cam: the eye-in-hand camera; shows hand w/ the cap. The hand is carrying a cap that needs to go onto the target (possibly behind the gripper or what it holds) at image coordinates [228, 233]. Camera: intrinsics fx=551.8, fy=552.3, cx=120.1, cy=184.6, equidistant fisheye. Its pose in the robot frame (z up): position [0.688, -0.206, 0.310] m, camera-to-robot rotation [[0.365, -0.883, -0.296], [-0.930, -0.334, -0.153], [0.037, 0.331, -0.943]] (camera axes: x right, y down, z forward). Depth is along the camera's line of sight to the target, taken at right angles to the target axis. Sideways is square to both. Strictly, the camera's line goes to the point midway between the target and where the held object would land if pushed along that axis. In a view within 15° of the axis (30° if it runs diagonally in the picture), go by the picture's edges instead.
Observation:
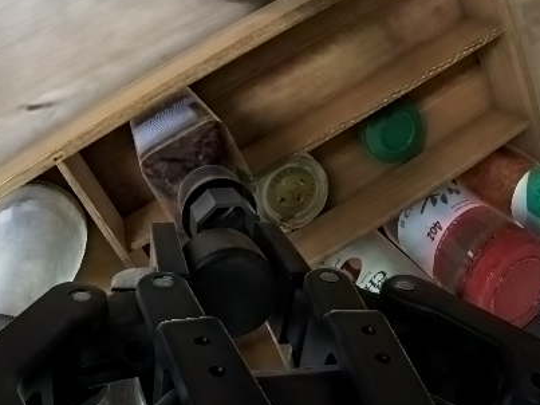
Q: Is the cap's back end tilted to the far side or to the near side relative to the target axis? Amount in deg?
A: Near side, 5.0°
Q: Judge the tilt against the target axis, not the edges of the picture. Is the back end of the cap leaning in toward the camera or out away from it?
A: toward
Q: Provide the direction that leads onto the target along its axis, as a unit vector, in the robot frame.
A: [0.00, 0.00, -1.00]
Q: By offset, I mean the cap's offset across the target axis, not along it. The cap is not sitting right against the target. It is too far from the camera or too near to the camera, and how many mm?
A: Too far from the camera, by 1.1 mm.
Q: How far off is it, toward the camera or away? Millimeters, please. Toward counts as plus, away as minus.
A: -1.1 mm
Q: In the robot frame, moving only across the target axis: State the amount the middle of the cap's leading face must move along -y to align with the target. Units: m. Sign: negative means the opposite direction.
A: 0.0043
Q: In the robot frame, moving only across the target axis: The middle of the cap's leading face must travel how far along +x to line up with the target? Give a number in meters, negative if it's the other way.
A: 0.0065
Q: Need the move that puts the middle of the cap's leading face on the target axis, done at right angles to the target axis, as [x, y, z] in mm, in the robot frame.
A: [6.5, -4.3, 0.0]
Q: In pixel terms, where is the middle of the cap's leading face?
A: [218, 270]
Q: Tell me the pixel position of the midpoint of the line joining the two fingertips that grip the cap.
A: [210, 250]
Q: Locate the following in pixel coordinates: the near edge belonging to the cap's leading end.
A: [199, 232]
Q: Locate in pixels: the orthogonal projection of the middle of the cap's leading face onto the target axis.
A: [240, 256]
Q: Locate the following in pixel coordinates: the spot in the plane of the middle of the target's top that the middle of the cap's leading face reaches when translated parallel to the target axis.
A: [208, 246]
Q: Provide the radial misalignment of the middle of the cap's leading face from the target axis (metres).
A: 0.0078 m
